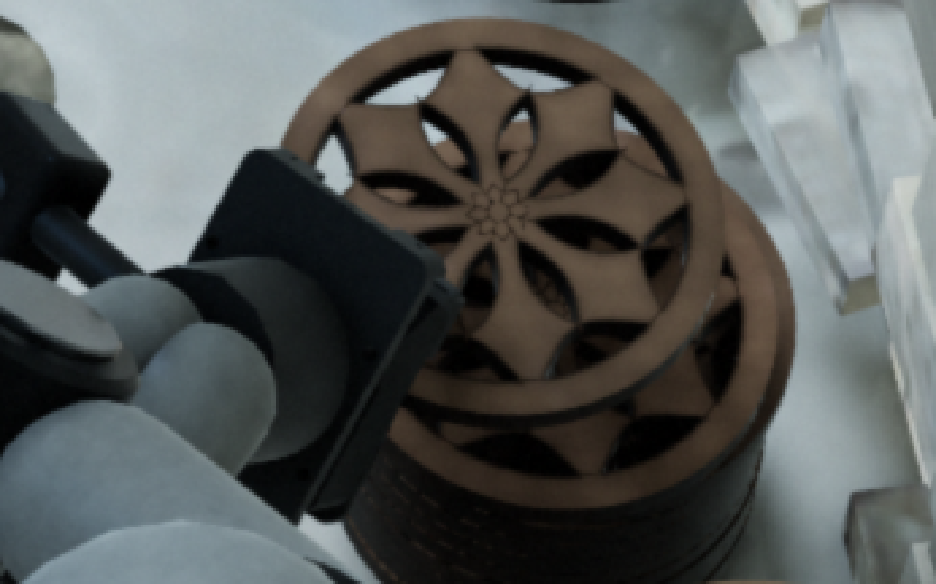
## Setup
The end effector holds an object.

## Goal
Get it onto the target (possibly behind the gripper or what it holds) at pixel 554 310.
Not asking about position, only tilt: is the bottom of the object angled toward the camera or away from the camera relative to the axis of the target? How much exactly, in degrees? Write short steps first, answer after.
Bottom at (494, 228)
10 mm back along its center line: (498, 211)
If it were straight, that would be at (497, 211)
The difference has a component of 0.2 px toward the camera
At about 2.89 px/mm, that's 0.2 / 2.89 = 0.1 mm
Its tail end leans asin(0.1 / 10) = 1° that way, so its bottom points away from the camera
=> away, 1°
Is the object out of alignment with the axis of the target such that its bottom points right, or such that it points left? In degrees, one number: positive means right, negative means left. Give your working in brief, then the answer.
Bottom at (494, 228)
10 mm back along its center line: (498, 211)
If it were straight, that would be at (497, 211)
The difference has a component of 0.9 px right
At about 3.38 px/mm, that's 0.9 / 3.38 = 0.3 mm
Its tail end leans asin(0.3 / 10) = 2° that way, so its bottom points left
=> -2
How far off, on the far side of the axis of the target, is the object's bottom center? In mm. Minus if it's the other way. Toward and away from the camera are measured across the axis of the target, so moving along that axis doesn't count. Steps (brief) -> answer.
Bottom at (494, 228), target at (554, 310)
Gap along the axis ≈ 35.7 mm
Pushed straight on, it lands at (484, 287)
Its miss has a component of 8.7 px away from the camera
Scale that way ≈ 2.85 px/mm
Offset = 8.7 / 2.85 = 3.1 mm
=> 3.1
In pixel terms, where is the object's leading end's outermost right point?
(718, 273)
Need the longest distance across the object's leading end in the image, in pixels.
456 px
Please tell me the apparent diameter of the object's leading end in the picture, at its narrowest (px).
390 px
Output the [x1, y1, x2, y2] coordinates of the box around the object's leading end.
[268, 35, 720, 428]
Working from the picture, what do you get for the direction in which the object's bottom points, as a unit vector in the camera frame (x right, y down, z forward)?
[-0.09, 0.50, 0.86]
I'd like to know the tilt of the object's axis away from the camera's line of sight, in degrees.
31°
